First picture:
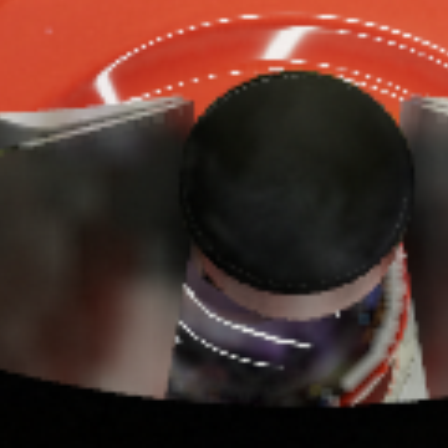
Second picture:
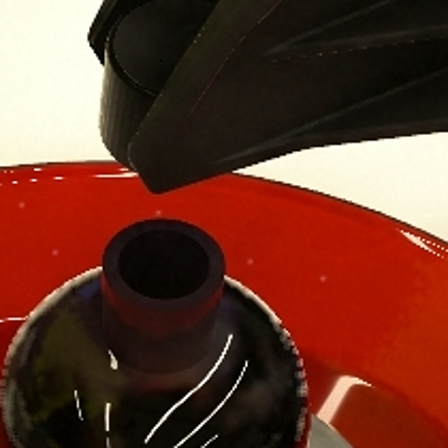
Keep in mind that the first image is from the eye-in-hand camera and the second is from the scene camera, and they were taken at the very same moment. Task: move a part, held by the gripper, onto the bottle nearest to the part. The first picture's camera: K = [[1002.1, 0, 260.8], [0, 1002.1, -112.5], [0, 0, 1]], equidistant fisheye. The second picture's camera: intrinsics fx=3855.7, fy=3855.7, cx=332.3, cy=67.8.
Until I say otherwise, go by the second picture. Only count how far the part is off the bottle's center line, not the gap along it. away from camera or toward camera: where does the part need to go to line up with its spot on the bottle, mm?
toward camera, 8.6 mm
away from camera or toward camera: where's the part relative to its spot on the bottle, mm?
away from camera, 8.6 mm
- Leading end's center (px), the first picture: (296, 218)
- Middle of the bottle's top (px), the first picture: (242, 242)
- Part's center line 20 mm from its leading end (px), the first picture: (297, 175)
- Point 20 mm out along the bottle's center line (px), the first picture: (235, 209)
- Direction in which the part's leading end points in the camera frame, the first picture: [0.03, 0.54, 0.84]
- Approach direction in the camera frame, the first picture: [0.03, 0.55, 0.83]
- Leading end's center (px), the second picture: (174, 128)
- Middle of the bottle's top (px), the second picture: (164, 264)
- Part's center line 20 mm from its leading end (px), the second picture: (181, 47)
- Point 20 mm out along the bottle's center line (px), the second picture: (169, 187)
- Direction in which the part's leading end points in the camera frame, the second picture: [-0.09, 0.71, 0.70]
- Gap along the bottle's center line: 26.0 mm
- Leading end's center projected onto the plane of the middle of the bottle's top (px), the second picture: (167, 228)
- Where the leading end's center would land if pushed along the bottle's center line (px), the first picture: (296, 260)
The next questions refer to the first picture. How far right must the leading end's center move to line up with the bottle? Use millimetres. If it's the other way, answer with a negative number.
-8.1
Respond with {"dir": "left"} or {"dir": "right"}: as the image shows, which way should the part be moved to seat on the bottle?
{"dir": "left"}
